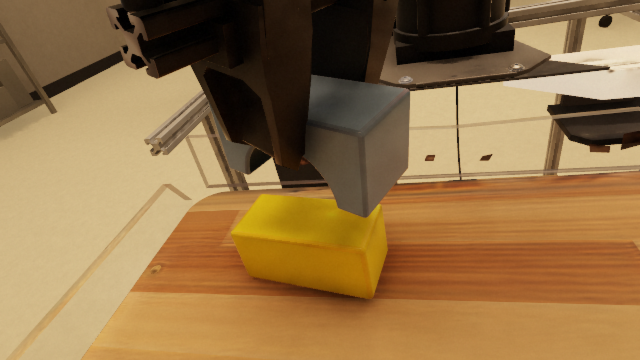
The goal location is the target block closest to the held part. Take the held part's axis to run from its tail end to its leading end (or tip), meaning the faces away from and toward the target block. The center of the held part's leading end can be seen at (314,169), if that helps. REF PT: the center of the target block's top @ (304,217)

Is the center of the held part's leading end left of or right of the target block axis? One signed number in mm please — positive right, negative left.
9
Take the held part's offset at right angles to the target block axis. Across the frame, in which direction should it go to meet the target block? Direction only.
left
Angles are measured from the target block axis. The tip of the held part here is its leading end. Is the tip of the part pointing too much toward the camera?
No
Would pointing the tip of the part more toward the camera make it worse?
No
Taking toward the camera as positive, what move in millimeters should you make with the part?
-9 mm
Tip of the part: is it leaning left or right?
Left.
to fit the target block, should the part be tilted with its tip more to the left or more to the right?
right
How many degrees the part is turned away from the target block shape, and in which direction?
14° clockwise
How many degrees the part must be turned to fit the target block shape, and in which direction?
14° counterclockwise
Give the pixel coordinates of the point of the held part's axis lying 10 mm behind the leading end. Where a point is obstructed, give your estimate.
(310,145)
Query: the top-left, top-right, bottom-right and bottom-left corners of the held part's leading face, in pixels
(228,169), (278,133), (409,168), (367,220)
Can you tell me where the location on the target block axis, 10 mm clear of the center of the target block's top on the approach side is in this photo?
(298,198)
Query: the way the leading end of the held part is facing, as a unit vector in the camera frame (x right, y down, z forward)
[0.12, 0.80, 0.59]
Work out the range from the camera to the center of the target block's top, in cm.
15.5 cm
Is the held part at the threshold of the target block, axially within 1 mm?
no
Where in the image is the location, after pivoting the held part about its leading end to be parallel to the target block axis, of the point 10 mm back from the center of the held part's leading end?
(308,145)
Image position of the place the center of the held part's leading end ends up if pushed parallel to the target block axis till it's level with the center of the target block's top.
(328,225)
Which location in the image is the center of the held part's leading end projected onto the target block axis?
(288,163)
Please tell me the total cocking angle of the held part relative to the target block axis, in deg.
5
